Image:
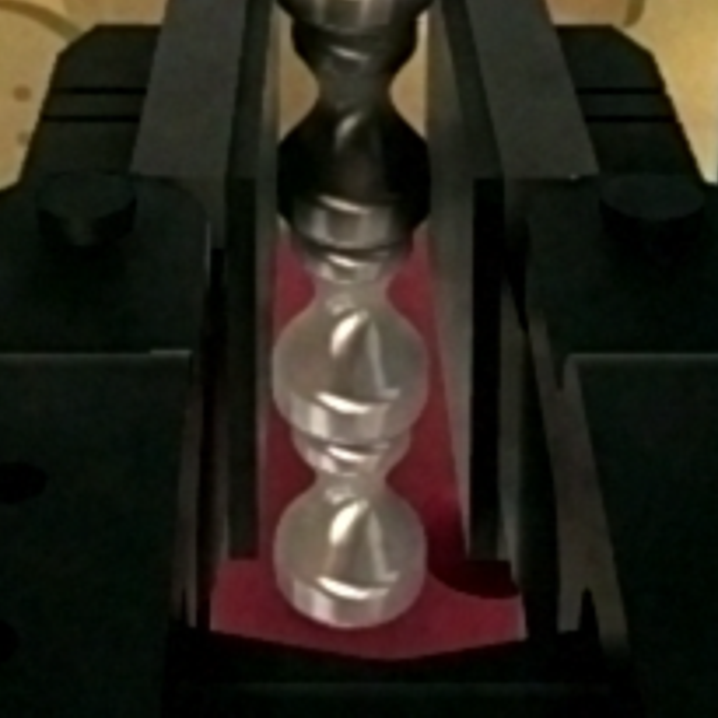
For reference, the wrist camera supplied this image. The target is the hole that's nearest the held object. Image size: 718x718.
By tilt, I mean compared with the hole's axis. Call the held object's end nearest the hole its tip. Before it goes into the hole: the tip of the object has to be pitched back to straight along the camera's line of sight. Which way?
Away from the lens

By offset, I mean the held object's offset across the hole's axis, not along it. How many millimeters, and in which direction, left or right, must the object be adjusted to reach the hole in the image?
10.5 mm, right

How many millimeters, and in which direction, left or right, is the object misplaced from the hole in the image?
10.5 mm, left

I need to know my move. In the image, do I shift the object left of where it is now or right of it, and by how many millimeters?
Right of it, 10.5 mm

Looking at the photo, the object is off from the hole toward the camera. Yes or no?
Yes
